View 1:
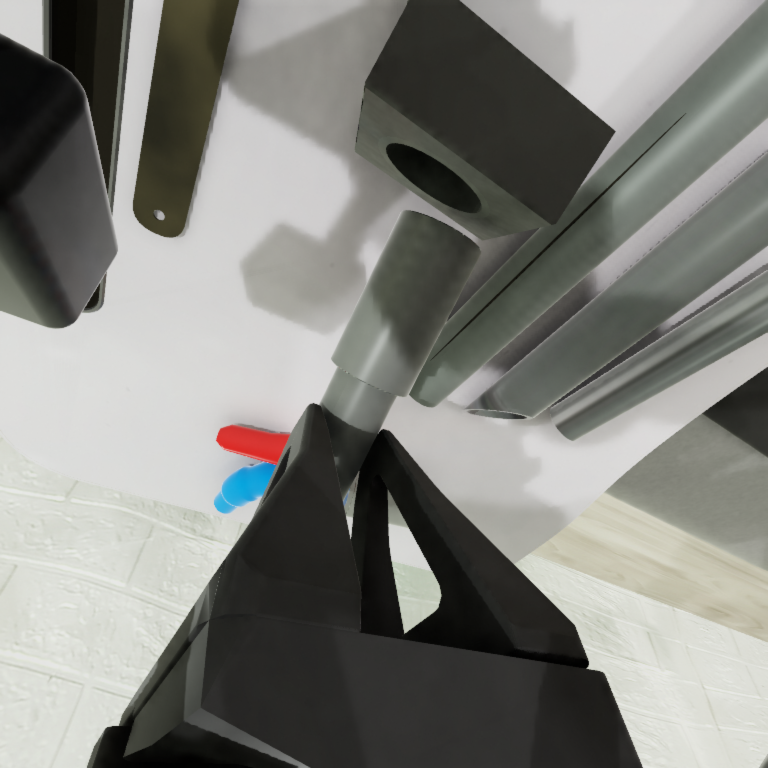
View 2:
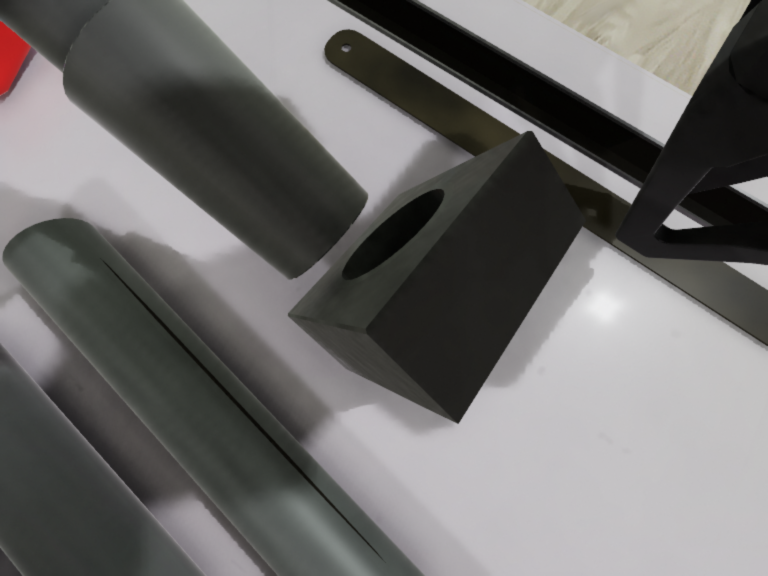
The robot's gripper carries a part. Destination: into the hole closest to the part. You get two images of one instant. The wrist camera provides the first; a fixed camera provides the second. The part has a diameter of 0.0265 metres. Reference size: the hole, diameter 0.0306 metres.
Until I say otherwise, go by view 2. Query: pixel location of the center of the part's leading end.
[327, 235]

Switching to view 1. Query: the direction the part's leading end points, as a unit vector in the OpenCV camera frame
[0.45, -0.88, -0.15]

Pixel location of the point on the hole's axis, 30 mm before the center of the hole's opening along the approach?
[377, 276]

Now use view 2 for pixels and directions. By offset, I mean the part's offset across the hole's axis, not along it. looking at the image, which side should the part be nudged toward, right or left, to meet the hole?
right

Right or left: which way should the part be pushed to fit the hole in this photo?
It should be pushed to the right.

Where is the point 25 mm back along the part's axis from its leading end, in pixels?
[235, 151]

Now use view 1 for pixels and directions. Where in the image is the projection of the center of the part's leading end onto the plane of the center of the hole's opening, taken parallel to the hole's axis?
[458, 204]

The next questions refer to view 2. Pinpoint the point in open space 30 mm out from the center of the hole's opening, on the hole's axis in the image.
[297, 125]

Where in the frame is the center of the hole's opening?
[390, 233]

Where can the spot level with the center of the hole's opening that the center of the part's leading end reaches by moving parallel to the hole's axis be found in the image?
[354, 265]

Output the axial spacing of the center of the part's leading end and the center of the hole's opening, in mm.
9.3 mm

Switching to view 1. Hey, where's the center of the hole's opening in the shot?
[433, 180]

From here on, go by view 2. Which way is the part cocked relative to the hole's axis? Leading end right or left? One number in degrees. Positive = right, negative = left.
4

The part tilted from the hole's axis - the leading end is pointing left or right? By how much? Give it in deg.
Right, 4 deg

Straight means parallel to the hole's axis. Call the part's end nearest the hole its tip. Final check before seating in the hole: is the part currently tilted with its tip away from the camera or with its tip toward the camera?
It is tilted with its tip 3° away from the camera.

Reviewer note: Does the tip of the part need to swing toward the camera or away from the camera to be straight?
The tip needs to swing 3° toward the camera.

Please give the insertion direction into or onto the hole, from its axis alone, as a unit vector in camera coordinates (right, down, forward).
[0.64, 0.69, 0.33]

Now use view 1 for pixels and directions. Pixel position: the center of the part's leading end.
[441, 233]

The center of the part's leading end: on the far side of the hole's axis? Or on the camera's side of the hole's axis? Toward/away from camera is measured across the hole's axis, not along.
Far side

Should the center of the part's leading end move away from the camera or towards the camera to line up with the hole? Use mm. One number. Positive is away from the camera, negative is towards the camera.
-6.1
